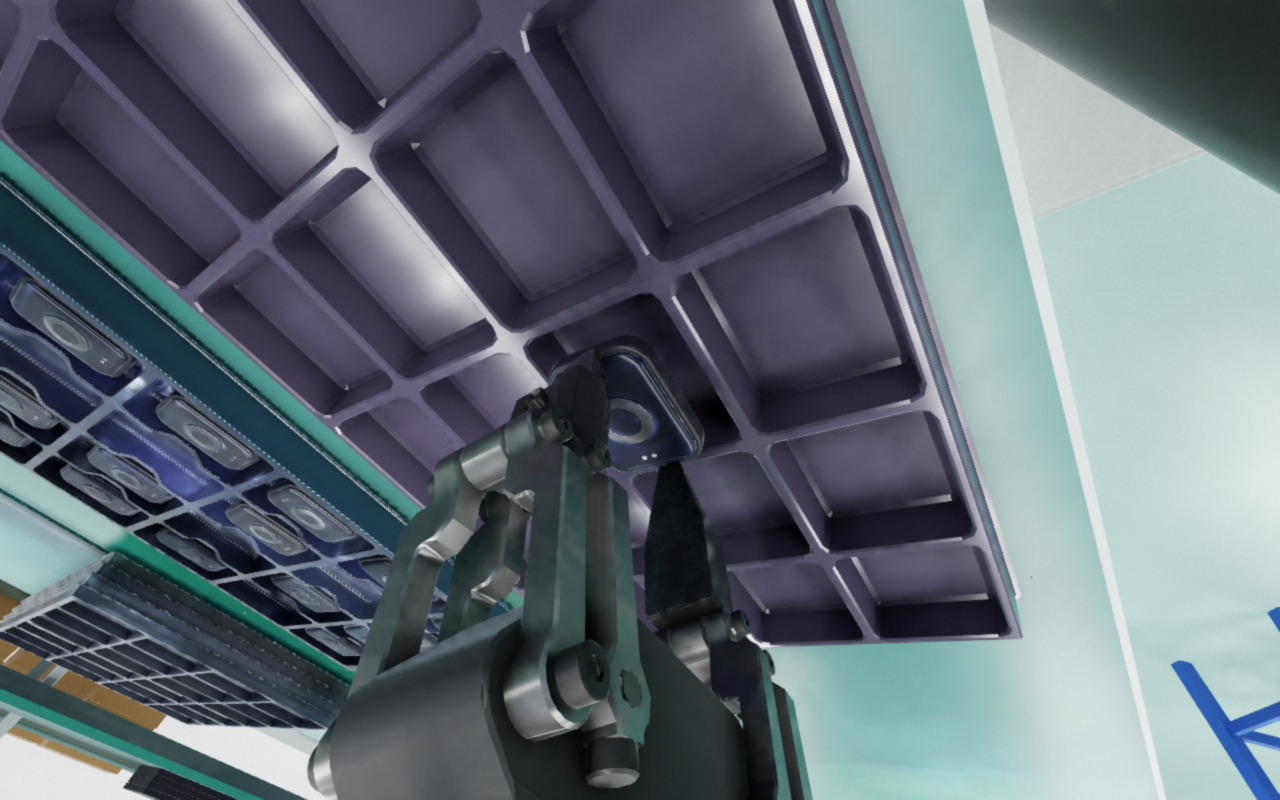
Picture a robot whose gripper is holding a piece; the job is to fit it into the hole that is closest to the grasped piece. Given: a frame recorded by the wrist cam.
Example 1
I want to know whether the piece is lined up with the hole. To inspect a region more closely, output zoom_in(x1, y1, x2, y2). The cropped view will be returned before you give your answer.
zoom_in(420, 200, 780, 560)
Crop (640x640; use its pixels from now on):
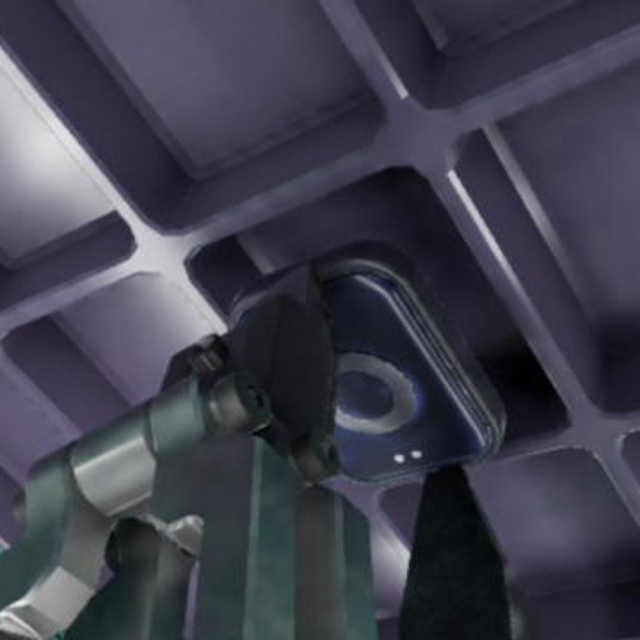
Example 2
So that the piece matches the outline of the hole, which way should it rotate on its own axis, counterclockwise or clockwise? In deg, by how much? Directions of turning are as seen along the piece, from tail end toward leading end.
counterclockwise, 1°
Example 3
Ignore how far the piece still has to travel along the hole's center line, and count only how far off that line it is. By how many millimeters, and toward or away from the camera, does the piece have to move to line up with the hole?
2.6 mm away from the camera.
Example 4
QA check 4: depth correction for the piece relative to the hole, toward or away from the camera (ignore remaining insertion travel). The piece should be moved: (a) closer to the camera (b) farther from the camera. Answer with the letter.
b
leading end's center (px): (374, 358)
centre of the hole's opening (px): (379, 344)
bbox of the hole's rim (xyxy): [173, 154, 580, 482]
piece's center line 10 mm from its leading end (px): (362, 393)
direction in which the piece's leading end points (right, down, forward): [0.20, -0.64, 0.74]
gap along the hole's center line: 7.1 mm
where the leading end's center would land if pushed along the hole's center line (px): (382, 335)
